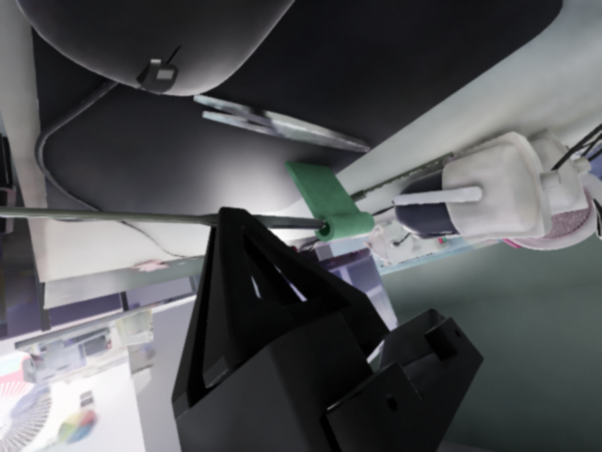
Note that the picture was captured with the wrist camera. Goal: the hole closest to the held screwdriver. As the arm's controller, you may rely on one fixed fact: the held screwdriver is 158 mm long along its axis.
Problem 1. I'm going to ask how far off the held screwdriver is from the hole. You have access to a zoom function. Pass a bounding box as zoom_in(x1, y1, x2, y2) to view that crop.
zoom_in(260, 180, 360, 280)
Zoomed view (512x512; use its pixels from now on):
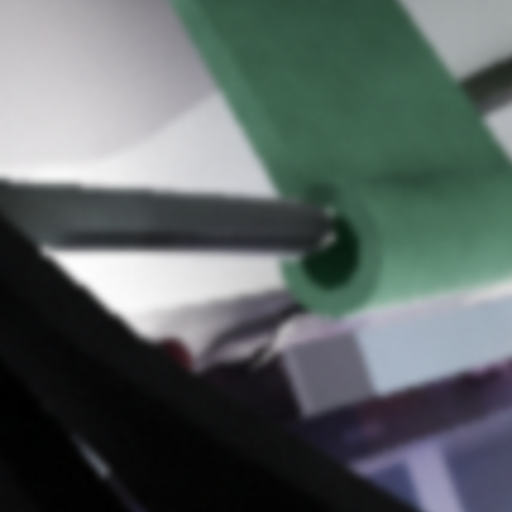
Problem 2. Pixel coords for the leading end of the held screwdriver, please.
(319, 229)
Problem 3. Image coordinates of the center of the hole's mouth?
(327, 250)
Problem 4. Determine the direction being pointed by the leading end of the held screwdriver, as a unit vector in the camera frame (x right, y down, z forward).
[0.69, 0.02, 0.73]
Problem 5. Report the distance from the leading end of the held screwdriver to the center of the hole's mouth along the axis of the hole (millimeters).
1.9 mm
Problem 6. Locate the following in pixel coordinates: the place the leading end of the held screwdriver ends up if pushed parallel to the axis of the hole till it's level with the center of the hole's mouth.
(327, 228)
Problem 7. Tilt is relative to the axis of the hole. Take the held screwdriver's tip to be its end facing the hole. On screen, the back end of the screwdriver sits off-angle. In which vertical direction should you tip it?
Down
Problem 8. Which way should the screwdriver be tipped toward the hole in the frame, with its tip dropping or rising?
rising
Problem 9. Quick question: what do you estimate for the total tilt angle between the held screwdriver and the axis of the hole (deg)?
6 degrees
